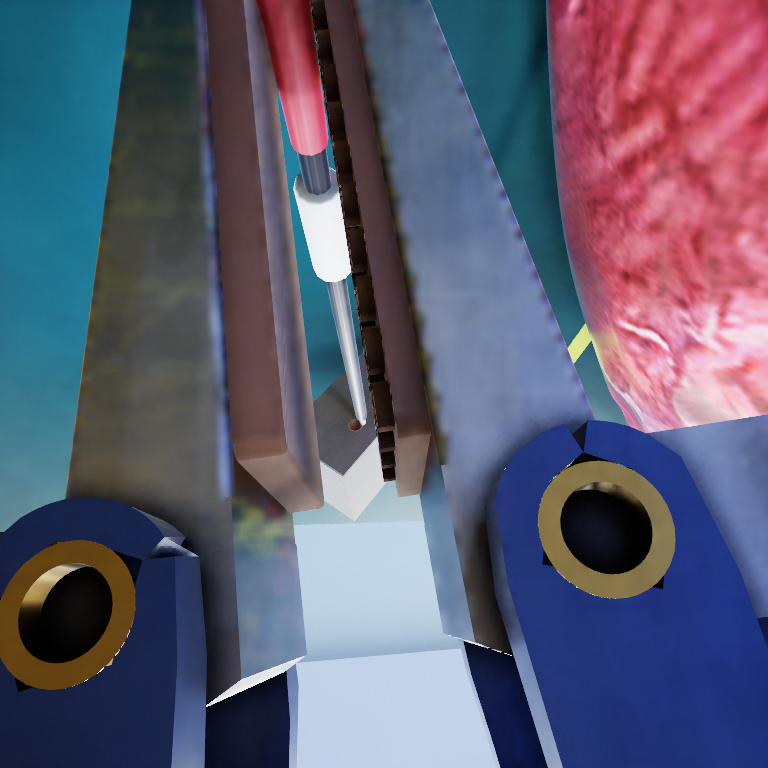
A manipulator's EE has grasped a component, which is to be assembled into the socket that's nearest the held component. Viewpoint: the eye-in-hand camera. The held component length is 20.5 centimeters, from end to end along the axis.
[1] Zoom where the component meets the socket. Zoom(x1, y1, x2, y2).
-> zoom(310, 350, 410, 450)
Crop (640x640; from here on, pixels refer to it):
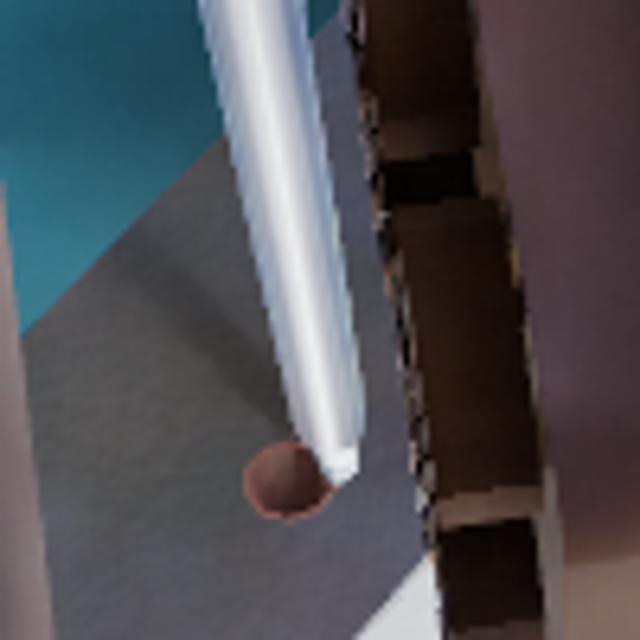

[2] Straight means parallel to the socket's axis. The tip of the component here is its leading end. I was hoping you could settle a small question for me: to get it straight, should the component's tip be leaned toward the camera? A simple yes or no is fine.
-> Yes

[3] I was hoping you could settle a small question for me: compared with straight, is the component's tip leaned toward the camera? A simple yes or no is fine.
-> No

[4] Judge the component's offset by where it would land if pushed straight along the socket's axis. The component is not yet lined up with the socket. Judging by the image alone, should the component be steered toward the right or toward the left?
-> Toward the left

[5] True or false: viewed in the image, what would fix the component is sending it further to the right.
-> False

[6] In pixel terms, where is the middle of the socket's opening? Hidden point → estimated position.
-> (290, 480)

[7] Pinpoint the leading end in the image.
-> (338, 463)

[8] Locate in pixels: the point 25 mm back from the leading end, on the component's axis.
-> (316, 346)

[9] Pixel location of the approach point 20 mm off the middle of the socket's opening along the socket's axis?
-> (252, 281)

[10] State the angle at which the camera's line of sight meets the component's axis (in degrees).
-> 15

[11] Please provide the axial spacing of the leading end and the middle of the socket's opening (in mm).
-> 1.1

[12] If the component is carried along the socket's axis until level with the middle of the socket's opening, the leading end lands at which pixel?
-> (340, 473)

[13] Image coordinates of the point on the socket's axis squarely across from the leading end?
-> (288, 470)
